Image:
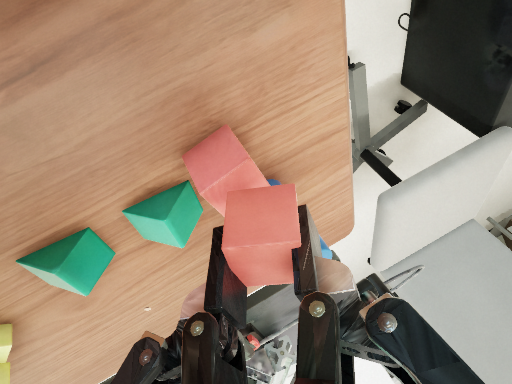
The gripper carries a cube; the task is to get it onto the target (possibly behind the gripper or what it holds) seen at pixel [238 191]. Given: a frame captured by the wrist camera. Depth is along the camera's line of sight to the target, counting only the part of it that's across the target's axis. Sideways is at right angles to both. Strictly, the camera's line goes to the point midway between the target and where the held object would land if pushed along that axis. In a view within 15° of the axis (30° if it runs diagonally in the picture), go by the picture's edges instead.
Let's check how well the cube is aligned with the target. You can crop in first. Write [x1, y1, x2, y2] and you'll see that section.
[90, 80, 350, 340]
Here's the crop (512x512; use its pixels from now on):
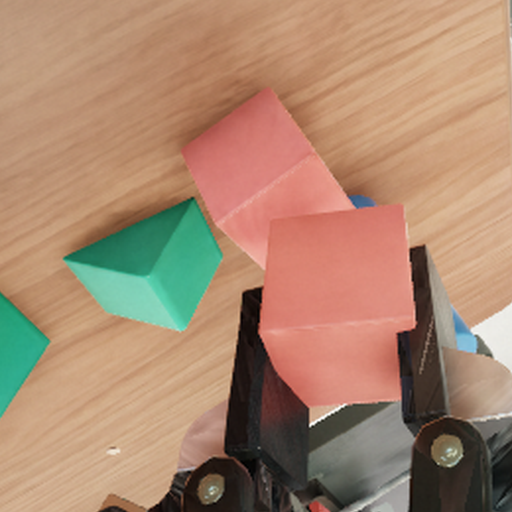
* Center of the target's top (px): (292, 219)
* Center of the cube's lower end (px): (346, 254)
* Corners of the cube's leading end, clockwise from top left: (268, 216), (404, 200), (415, 287), (296, 299)
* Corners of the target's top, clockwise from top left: (213, 225), (316, 152), (361, 215), (271, 278)
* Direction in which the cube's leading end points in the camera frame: [0.00, -0.73, 0.69]
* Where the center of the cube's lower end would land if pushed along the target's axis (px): (307, 194)
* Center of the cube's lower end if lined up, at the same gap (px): (328, 280)
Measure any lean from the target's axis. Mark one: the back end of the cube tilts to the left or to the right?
left
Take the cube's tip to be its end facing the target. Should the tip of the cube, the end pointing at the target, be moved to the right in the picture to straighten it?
No
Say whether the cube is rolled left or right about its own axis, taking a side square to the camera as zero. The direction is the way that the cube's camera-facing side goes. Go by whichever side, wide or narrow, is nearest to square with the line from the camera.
Left
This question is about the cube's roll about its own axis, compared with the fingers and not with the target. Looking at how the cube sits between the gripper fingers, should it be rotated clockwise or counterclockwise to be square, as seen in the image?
Counterclockwise
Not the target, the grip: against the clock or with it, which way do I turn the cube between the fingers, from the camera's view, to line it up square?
against
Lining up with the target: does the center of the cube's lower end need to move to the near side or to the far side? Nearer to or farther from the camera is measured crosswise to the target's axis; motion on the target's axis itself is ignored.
Far side
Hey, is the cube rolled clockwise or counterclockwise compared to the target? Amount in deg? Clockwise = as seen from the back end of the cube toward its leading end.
Clockwise, 16 degrees
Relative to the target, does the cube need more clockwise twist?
No.
